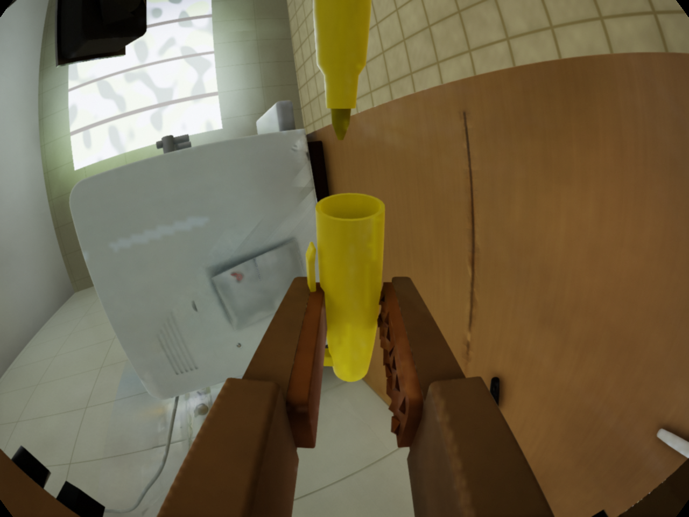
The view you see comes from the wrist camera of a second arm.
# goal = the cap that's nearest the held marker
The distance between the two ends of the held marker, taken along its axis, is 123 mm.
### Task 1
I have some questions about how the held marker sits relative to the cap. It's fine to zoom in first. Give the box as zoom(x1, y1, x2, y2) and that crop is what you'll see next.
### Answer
zoom(180, 0, 440, 260)
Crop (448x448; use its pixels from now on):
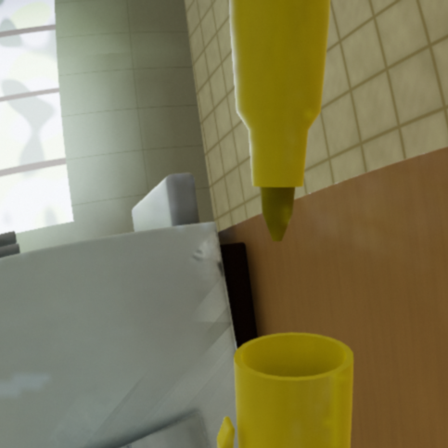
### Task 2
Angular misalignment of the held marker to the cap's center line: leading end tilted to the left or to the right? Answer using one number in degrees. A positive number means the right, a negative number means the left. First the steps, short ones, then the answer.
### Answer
Leading end at (277, 240)
20 mm back along its center line: (279, 56)
If it were straight, that would be at (273, 56)
The difference has a component of 5.4 px to the right
At about 10.17 px/mm, that's 5.4 / 10.17 = 0.5 mm
Its rear end leans asin(0.5 / 20) = 1° that way, so its leading end points to the left
Answer: -1
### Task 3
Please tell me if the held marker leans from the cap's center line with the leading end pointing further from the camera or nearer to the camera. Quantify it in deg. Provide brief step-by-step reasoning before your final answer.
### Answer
If it were straight, the held marker would be seen about 79° from end-on
It's seen about 80° from end-on
Its rear end leans 80 - 79 = 1° further from the camera, so its leading end points nearer to the camera
Answer: nearer, 1°
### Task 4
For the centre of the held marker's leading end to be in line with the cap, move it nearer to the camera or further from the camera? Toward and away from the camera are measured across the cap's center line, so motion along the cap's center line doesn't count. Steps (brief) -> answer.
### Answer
Leading end at (277, 240), cap at (293, 353)
Gap along the axis ≈ 12.1 mm
Pushed straight in, it lands at (279, 344)
Its miss has a component of 10.0 px further from the camera
Scale that way ≈ 3.45 px/mm
Offset = 10.0 / 3.45 = 2.9 mm
Answer: nearer
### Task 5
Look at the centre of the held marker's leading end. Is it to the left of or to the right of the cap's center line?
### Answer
left
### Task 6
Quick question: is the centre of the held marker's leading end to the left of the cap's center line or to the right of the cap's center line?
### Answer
left
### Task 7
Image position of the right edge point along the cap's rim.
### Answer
(346, 353)
